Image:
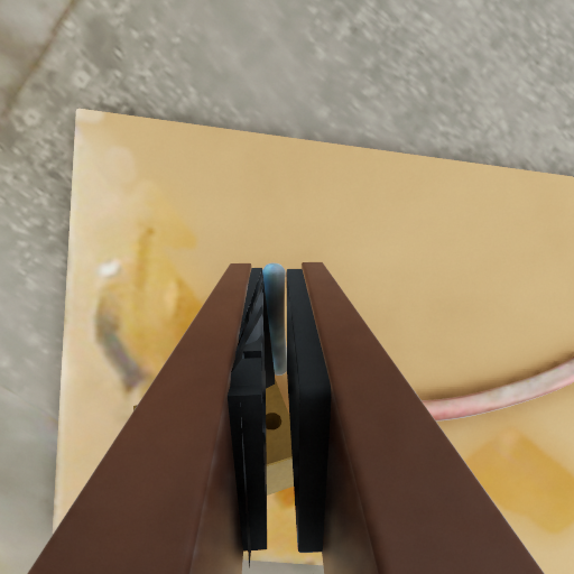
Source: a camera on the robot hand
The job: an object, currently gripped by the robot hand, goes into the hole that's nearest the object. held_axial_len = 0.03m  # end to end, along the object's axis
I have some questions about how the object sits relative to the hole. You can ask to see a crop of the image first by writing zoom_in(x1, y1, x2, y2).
zoom_in(180, 280, 390, 490)
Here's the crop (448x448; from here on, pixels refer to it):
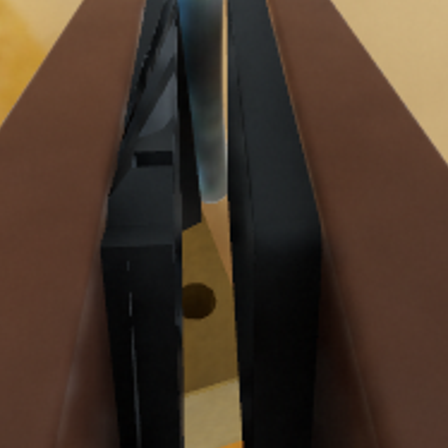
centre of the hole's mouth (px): [195, 301]
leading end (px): [210, 194]
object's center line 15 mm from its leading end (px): [205, 94]
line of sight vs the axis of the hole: 31 degrees
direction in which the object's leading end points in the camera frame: [0.02, 0.85, 0.53]
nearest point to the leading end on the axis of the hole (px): [211, 182]
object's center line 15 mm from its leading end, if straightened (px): [223, 101]
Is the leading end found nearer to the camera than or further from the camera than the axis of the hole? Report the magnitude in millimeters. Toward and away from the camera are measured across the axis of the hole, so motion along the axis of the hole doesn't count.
1.8 mm nearer
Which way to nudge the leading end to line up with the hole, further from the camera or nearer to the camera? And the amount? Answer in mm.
1.8 mm further
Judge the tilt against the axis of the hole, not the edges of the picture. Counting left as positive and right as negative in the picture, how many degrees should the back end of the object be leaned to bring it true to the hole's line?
-8°
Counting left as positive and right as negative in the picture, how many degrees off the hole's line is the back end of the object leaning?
8°
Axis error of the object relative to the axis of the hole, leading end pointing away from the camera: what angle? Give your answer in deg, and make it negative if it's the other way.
-4
